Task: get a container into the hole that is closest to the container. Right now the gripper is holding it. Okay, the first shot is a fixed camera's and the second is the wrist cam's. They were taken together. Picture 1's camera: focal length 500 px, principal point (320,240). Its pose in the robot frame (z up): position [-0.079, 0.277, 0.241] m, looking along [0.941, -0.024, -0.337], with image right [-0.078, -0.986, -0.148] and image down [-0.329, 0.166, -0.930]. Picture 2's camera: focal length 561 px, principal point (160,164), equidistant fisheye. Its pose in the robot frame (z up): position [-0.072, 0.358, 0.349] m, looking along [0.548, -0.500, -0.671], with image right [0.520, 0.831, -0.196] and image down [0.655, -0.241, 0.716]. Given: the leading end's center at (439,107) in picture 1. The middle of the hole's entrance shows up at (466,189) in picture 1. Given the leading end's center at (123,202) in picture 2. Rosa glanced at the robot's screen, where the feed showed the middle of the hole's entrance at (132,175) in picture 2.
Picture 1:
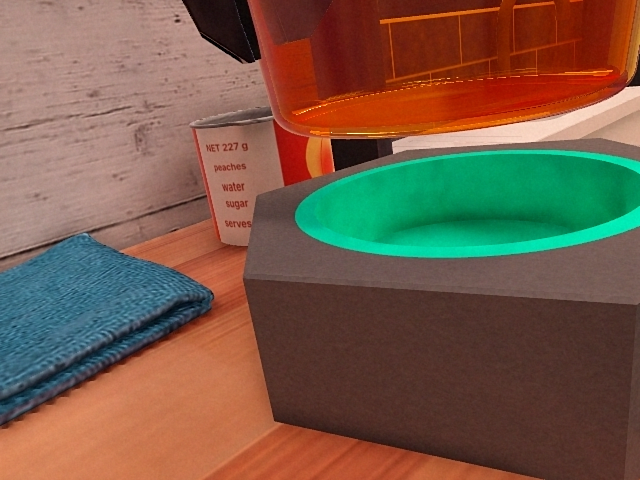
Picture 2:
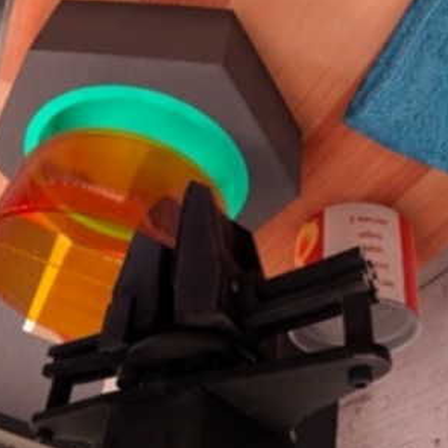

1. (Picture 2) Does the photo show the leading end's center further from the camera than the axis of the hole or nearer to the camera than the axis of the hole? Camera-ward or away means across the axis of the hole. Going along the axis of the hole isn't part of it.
nearer
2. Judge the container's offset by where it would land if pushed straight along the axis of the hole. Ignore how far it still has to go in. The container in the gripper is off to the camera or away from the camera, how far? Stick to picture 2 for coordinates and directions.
To the camera, 12.2 mm.
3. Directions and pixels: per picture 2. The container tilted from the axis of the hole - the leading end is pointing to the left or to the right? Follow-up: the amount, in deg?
right, 1°
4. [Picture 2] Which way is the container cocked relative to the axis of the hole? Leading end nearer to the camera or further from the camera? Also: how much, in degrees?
0°
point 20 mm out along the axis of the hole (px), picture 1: (463,114)
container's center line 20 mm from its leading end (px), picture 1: (434,16)
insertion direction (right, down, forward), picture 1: [0.15, 0.93, 0.34]
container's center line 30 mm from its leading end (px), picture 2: (101,270)
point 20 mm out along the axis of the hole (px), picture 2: (120,213)
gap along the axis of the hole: 23.8 mm
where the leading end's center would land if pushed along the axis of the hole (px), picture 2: (138,156)
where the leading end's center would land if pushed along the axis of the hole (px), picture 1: (446,202)
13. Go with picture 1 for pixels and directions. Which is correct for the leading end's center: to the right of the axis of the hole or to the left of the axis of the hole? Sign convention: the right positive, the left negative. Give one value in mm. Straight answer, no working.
-5.4
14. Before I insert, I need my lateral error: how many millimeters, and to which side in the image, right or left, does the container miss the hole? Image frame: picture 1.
5.4 mm, left
